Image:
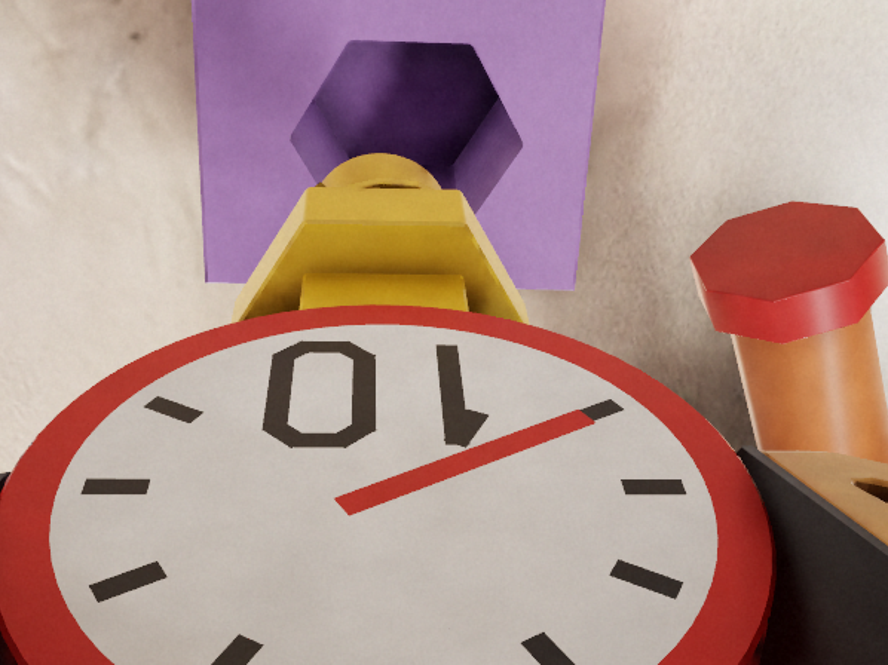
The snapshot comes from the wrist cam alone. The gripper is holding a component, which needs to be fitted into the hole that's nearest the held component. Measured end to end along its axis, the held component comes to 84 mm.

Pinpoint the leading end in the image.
[379, 209]

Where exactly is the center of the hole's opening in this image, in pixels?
[407, 141]

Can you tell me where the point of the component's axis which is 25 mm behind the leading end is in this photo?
[381, 321]

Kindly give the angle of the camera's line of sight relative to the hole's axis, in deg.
22

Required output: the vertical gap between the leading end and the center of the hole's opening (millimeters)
19.9

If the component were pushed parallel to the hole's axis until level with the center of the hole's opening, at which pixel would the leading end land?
[380, 142]

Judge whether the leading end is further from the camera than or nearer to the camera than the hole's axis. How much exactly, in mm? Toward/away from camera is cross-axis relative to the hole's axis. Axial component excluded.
0.1 mm further

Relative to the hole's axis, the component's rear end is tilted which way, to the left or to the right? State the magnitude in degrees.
1° right

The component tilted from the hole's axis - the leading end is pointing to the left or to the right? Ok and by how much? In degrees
1° left

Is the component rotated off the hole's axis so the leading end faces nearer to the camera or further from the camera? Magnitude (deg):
0°

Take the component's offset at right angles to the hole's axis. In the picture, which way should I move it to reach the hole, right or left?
right

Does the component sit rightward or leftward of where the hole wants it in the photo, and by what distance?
Leftward, 3.3 mm

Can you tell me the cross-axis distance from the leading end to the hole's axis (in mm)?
3.3
